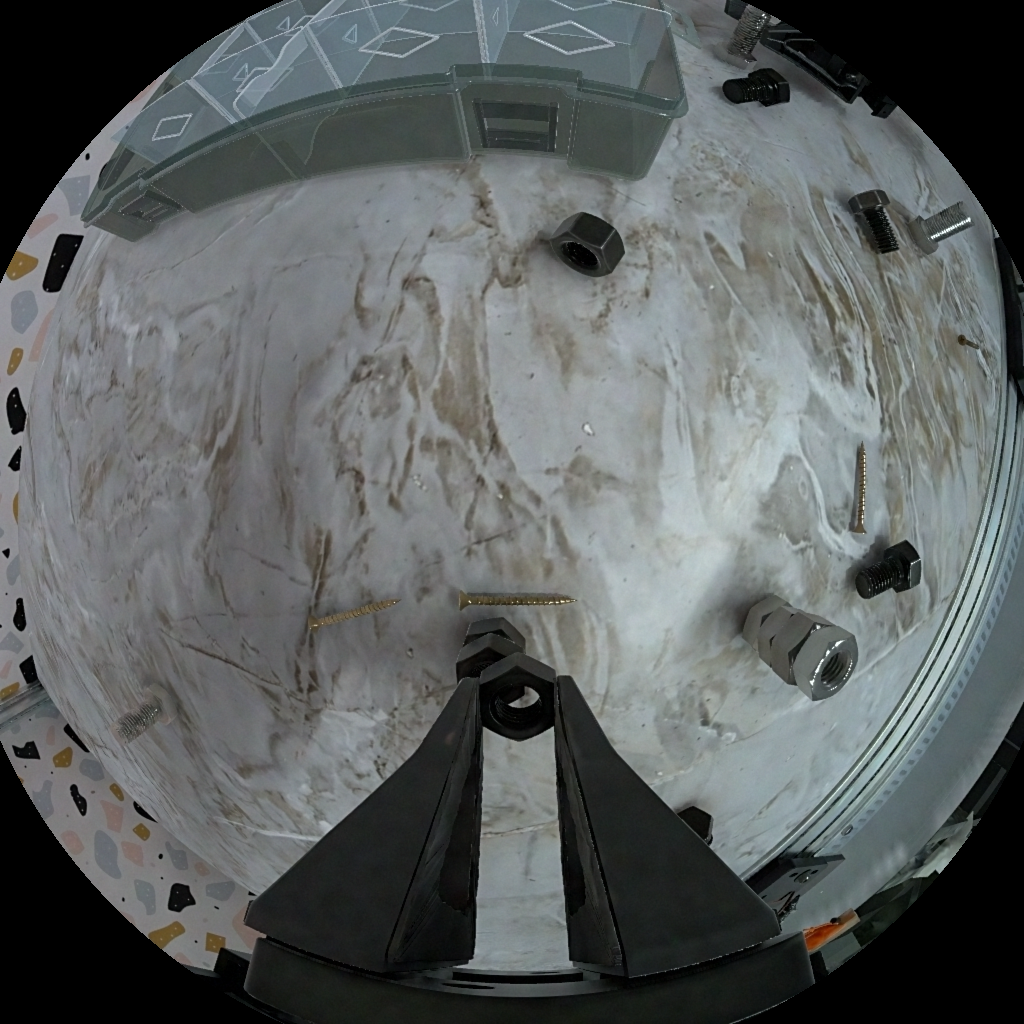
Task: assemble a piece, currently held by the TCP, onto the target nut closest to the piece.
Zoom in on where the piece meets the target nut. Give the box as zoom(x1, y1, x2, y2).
zoom(440, 570, 650, 780)
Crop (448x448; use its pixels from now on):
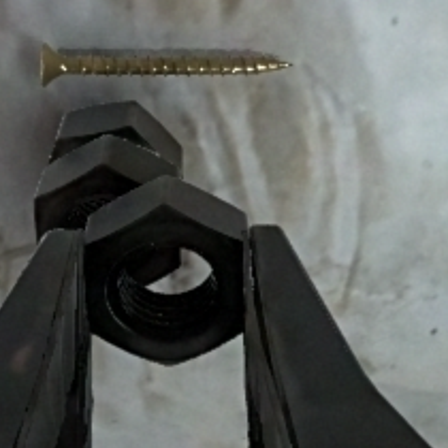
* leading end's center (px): [168, 251]
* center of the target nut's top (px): [106, 238]
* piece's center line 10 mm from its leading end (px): [167, 286]
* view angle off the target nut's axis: 33°
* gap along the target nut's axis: 5.8 mm
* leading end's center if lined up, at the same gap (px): [103, 260]
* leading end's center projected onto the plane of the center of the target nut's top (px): [169, 229]
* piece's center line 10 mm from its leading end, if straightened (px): [167, 294]

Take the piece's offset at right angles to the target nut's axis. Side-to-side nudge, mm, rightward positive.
-8.7 mm

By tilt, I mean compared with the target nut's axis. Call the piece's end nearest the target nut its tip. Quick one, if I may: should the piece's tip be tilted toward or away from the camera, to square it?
Toward

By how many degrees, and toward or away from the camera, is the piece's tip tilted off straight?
7 degrees, away from the camera.

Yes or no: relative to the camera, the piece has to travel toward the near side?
No

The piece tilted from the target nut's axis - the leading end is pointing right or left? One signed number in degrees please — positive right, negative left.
+1
